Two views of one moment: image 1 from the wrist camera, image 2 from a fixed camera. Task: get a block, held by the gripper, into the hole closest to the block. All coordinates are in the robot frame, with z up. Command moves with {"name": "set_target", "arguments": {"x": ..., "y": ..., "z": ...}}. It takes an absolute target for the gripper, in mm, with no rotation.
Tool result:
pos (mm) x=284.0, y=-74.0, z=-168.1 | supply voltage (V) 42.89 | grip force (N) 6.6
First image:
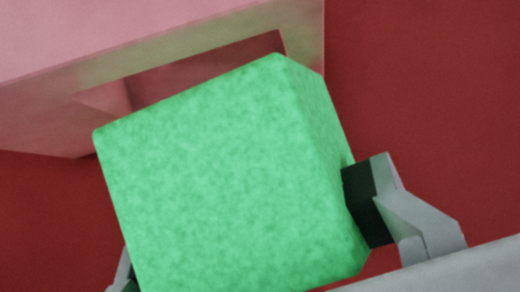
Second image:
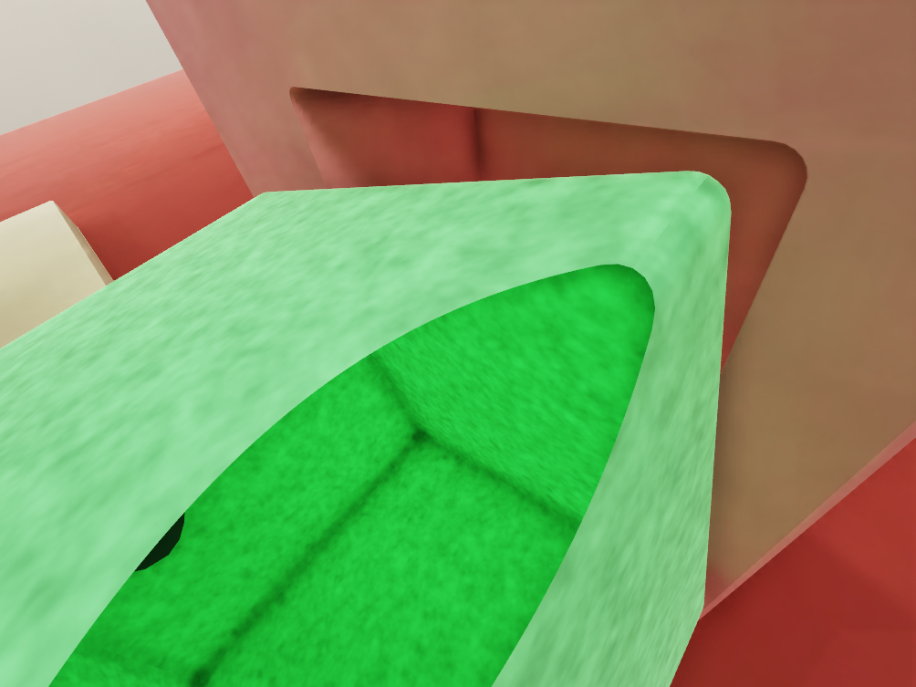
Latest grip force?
6.6 N
